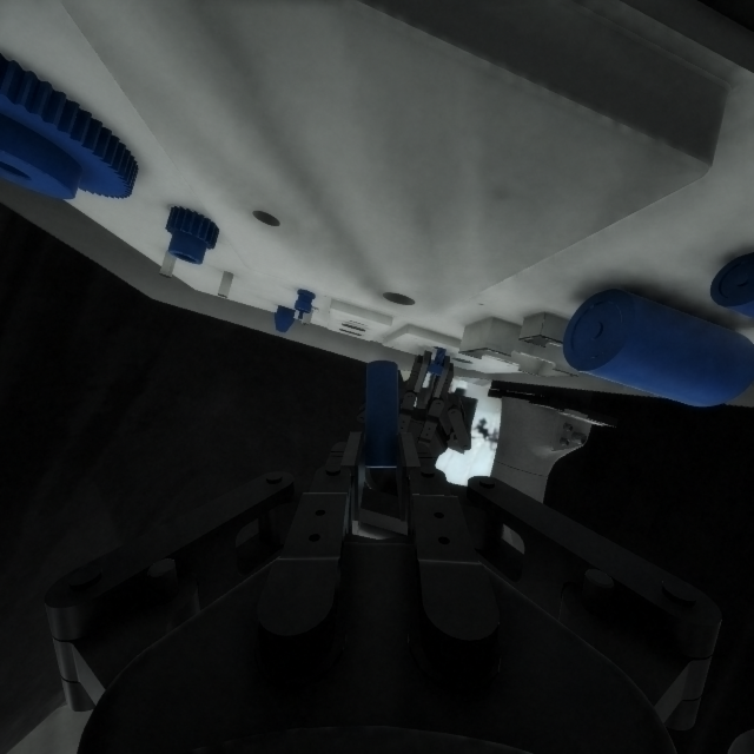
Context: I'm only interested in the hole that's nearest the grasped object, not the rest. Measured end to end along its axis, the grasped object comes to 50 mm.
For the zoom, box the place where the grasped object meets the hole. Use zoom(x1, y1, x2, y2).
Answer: zoom(250, 270, 500, 520)
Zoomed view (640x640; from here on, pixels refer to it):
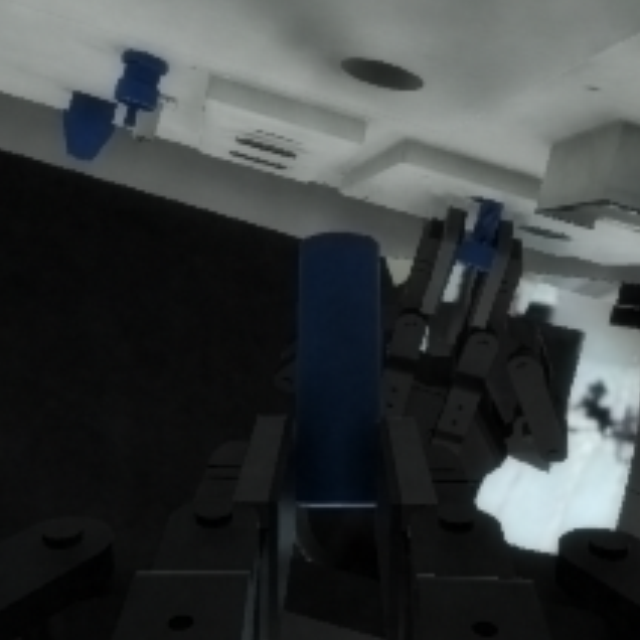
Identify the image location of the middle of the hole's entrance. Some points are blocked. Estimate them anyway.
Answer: [382, 75]
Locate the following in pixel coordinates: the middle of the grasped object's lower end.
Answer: [339, 244]
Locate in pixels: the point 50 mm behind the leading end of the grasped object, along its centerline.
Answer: [337, 504]
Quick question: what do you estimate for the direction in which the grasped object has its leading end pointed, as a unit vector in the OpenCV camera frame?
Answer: [0.01, -0.96, 0.28]
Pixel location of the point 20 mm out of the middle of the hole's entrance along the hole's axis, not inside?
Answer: [356, 174]
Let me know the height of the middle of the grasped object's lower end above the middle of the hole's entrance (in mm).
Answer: 34 mm
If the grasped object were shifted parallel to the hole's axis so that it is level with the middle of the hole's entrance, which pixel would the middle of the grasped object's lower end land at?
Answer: [381, 82]
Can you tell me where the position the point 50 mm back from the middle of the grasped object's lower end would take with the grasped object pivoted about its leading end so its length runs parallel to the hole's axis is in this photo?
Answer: [275, 488]
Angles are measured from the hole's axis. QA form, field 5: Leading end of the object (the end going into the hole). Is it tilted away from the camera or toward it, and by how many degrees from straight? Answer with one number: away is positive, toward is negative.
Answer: 15°
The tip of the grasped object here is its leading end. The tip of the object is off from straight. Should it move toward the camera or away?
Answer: toward
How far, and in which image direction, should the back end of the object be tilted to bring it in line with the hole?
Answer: 13° to the left
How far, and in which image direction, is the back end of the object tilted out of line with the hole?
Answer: 13° to the right
